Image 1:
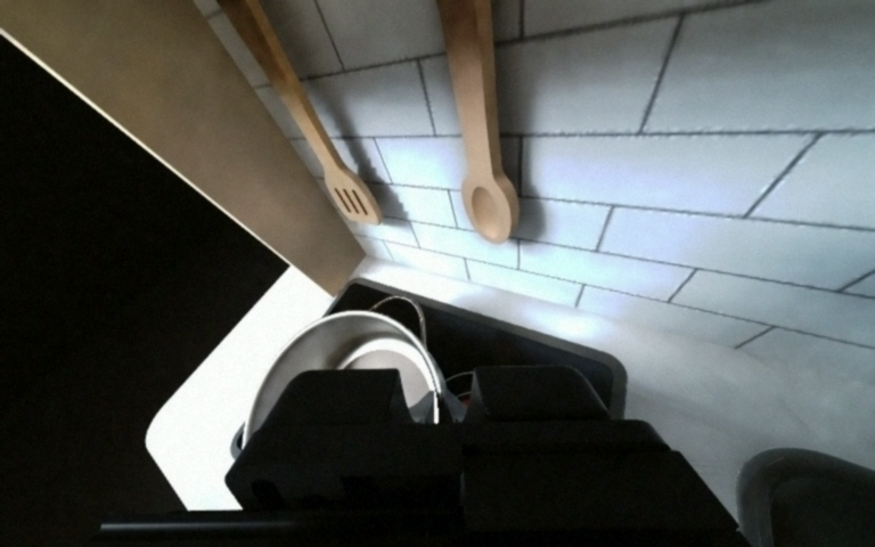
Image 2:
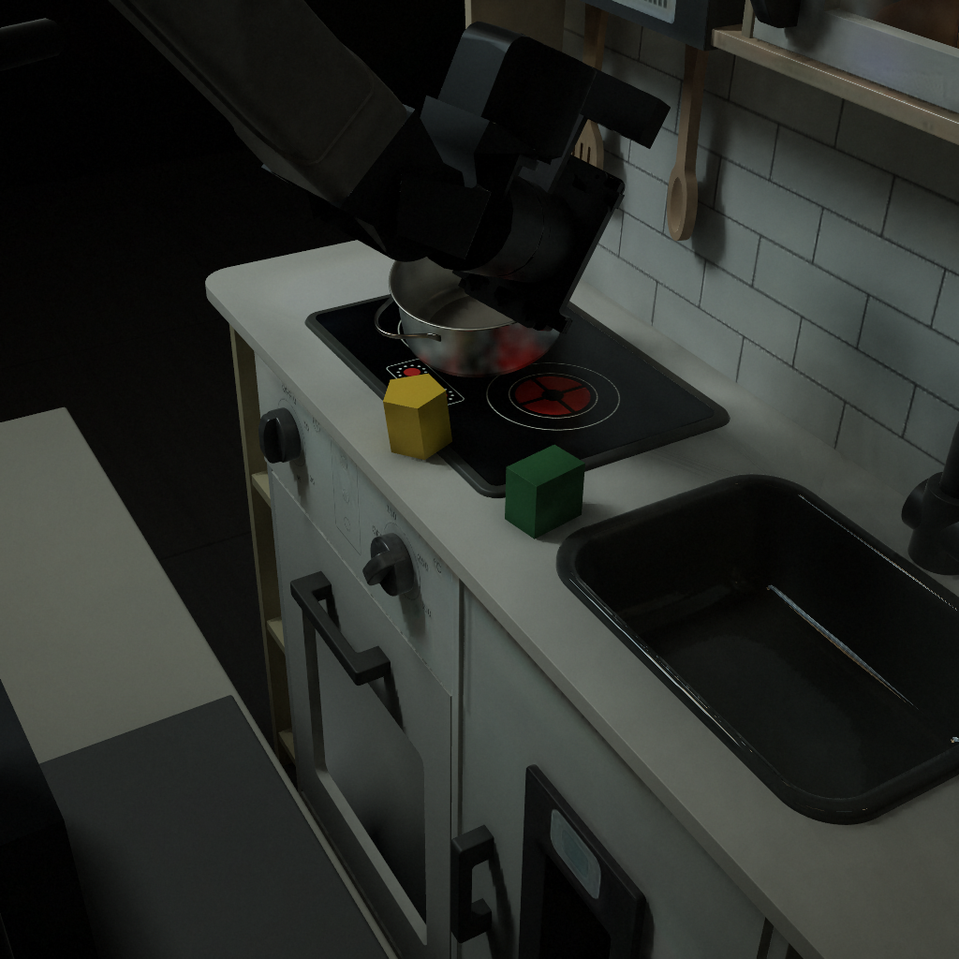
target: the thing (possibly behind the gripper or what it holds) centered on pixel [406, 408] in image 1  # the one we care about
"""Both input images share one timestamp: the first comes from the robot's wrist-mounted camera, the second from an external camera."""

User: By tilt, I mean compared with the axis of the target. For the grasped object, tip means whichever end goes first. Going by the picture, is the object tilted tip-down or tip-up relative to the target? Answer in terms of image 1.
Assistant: tip-up

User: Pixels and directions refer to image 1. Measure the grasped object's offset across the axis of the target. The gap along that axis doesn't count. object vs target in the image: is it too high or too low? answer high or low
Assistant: low

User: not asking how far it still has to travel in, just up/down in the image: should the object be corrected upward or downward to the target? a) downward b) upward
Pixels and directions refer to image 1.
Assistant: b

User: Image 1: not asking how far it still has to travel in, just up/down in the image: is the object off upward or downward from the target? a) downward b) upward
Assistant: a

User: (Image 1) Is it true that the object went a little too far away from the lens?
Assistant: Yes

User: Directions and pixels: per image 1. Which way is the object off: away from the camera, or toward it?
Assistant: away

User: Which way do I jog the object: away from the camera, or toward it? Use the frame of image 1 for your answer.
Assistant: toward

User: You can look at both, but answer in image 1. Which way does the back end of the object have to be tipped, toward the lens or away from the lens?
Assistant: Away from the lens

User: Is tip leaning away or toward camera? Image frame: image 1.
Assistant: away
